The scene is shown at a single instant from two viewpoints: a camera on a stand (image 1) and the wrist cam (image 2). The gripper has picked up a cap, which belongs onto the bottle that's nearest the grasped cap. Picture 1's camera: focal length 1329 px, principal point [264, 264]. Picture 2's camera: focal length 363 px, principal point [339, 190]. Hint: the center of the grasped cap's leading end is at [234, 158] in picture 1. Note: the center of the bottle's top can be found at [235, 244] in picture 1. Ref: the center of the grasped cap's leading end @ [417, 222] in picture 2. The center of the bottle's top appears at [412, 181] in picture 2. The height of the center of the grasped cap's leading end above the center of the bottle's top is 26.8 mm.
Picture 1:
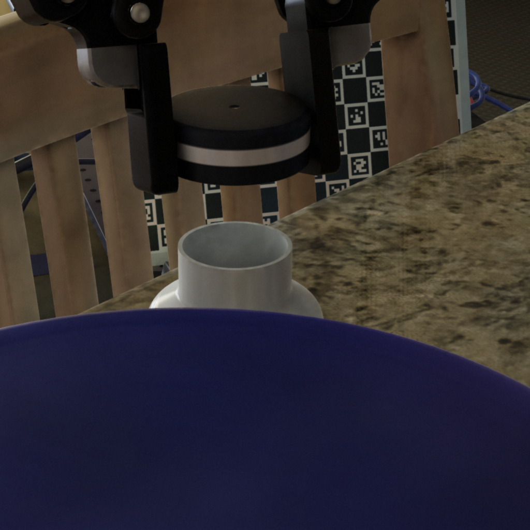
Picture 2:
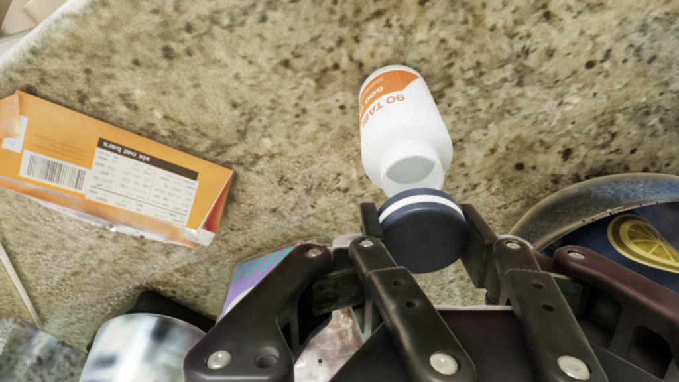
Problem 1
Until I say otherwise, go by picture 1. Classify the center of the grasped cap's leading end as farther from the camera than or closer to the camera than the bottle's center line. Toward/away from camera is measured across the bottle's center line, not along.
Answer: closer
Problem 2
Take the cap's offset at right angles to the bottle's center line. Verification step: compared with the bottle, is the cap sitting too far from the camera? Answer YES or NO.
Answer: NO
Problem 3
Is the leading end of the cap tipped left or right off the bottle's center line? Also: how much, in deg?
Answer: 0.2° right
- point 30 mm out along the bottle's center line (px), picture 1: [235, 142]
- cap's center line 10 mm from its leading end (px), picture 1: [234, 122]
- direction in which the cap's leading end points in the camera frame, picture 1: [-0.01, 0.90, 0.43]
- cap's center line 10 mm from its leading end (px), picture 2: [421, 237]
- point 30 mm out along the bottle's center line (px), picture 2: [422, 221]
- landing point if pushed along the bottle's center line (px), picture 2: [409, 186]
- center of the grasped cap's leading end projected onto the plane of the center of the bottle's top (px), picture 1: [234, 250]
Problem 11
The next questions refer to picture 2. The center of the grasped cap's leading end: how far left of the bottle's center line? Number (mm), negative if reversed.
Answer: 2.1
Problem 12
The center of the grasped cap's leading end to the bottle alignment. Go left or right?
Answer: right
